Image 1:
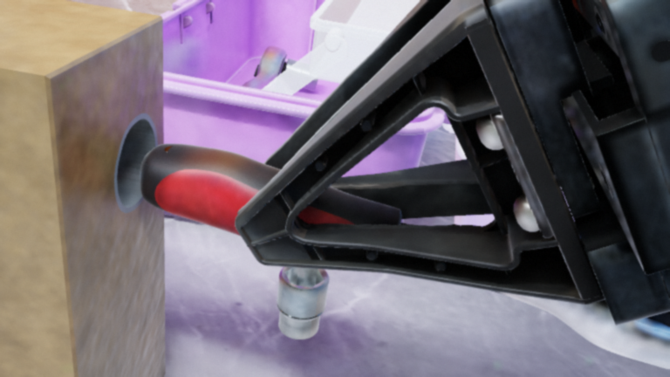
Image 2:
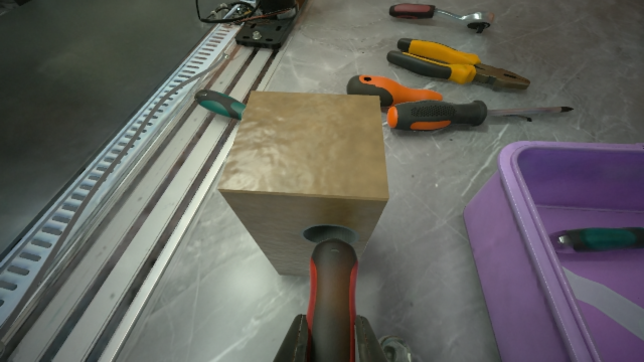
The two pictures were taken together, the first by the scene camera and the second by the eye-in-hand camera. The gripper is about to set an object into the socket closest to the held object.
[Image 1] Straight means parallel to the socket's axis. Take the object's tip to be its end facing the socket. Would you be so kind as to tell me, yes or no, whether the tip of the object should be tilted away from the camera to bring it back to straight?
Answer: Yes

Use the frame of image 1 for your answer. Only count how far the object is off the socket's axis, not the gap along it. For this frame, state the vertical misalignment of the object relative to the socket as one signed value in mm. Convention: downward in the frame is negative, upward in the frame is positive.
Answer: -0.8 mm

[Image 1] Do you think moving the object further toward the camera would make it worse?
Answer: No

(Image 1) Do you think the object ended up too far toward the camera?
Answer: No

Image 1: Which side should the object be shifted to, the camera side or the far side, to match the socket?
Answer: The camera side, 3.2 mm.

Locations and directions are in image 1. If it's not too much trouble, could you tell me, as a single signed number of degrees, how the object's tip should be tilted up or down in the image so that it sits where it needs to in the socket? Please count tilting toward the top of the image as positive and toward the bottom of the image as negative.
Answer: -6°

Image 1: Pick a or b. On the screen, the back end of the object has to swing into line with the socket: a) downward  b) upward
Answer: b

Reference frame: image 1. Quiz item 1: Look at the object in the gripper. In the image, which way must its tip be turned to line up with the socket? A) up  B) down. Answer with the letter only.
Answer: B
